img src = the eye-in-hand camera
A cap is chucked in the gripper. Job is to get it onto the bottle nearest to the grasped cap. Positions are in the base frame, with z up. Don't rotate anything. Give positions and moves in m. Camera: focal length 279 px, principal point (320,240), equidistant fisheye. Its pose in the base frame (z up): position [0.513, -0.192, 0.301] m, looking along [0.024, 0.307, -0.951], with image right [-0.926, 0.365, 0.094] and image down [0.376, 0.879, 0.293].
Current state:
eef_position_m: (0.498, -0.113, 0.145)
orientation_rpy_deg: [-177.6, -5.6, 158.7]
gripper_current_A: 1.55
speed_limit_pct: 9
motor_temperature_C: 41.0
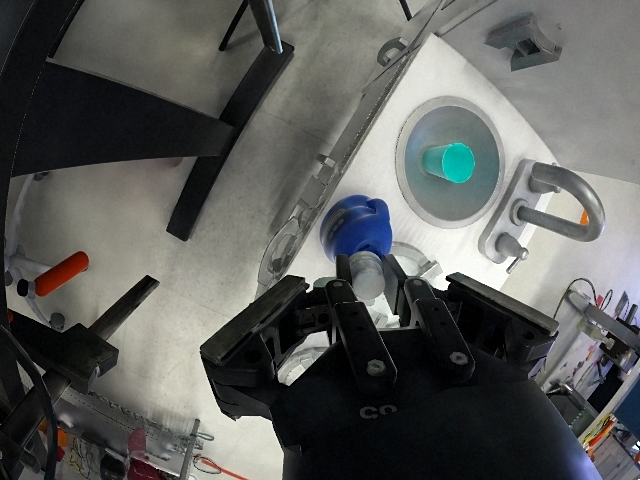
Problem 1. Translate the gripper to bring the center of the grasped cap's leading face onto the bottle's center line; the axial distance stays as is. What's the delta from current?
(-0.011, 0.011, 0.000)
